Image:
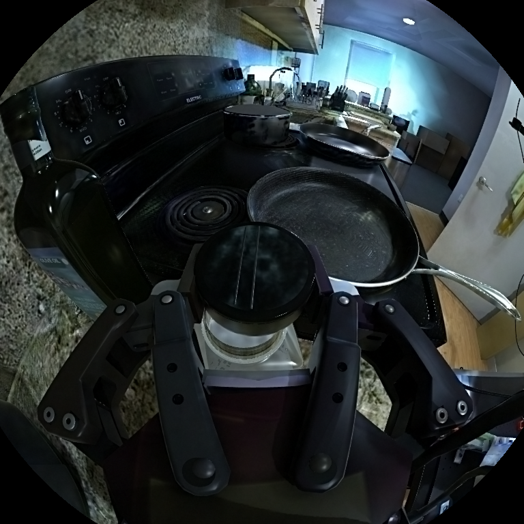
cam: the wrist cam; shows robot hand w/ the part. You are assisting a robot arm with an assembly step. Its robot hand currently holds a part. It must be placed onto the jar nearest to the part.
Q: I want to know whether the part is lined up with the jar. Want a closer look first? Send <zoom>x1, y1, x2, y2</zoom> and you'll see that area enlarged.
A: <zoom>170, 220, 330, 380</zoom>
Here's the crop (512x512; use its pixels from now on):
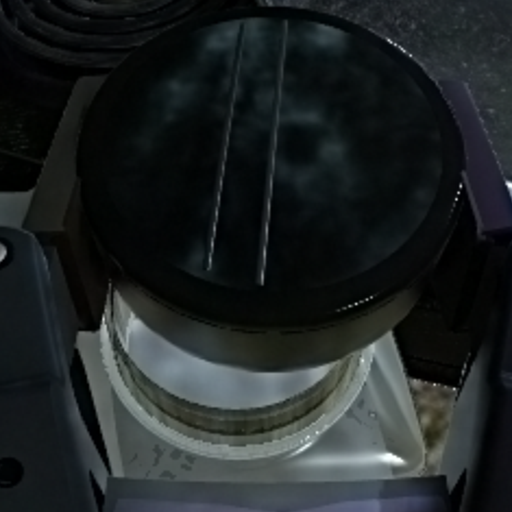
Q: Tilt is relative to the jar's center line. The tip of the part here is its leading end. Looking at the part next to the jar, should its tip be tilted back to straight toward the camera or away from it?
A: Its tip should be tilted back toward the camera.
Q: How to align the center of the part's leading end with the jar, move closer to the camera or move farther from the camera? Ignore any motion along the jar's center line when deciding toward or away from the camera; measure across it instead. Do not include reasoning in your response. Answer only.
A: closer
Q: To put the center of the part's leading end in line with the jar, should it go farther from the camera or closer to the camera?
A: closer
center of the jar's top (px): x=235, y=287
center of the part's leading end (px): x=269, y=209
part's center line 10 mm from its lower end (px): x=271, y=173
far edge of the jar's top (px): x=237, y=178
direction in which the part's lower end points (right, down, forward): [-0.05, 0.61, 0.79]
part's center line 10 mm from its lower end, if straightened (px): x=271, y=171
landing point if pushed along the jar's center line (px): x=266, y=269
